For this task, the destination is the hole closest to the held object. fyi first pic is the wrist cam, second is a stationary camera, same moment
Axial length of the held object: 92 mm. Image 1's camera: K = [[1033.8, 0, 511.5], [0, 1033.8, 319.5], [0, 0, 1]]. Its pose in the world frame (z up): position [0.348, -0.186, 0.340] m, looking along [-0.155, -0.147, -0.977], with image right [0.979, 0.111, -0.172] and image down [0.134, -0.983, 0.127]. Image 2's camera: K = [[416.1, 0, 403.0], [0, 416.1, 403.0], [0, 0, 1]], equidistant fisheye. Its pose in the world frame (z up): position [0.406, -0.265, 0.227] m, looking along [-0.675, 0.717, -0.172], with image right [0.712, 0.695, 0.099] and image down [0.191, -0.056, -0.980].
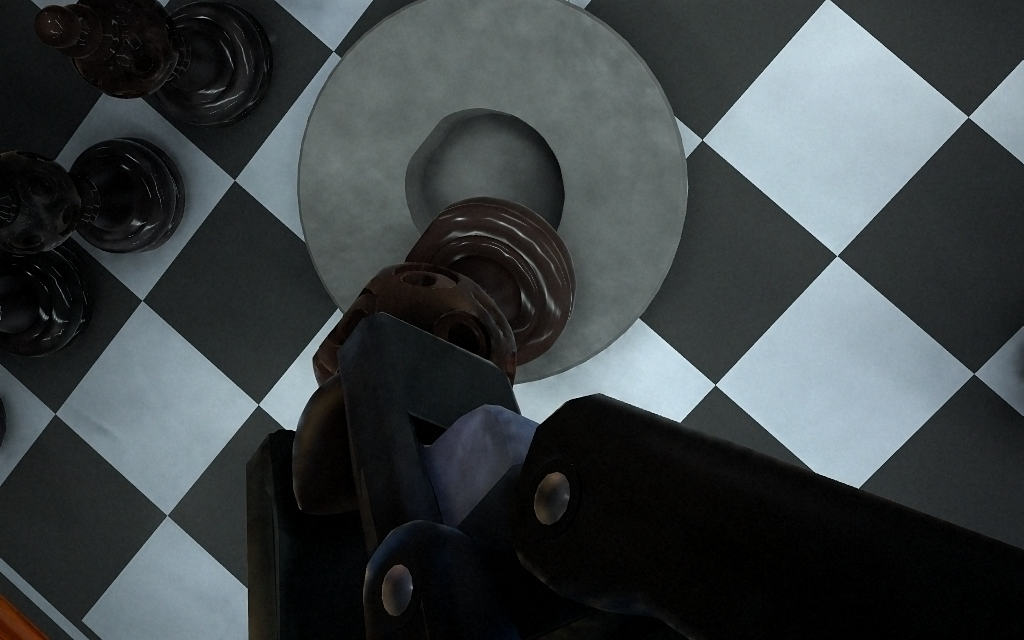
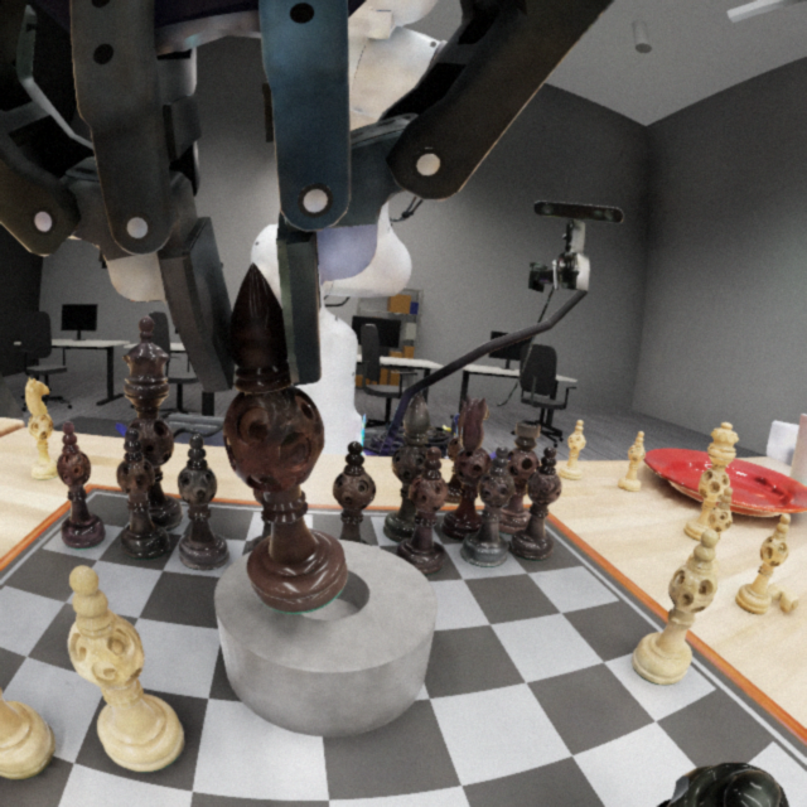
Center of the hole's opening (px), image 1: [485, 190]
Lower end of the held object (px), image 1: [496, 277]
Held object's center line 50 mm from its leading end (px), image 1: [419, 371]
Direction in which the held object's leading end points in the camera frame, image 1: [0.20, -0.30, 0.93]
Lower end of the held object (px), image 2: [299, 579]
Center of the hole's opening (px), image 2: [326, 590]
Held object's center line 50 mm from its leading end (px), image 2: [271, 427]
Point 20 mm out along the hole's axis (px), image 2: [327, 543]
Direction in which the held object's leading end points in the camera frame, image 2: [0.04, 0.96, 0.29]
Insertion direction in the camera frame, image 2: [-0.10, 0.98, 0.17]
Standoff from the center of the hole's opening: 14.4 mm
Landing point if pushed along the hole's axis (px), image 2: [300, 615]
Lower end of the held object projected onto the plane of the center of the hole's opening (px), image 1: [509, 271]
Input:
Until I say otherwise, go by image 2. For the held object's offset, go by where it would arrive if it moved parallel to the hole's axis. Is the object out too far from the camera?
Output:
No
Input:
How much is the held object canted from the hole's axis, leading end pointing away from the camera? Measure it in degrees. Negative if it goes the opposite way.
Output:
5
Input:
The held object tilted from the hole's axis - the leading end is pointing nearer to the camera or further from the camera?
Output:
Further
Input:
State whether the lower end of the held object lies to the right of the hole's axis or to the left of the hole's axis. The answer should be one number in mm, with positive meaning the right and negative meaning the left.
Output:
-8.7
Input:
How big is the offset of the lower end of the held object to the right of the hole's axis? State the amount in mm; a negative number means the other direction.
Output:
-8.7
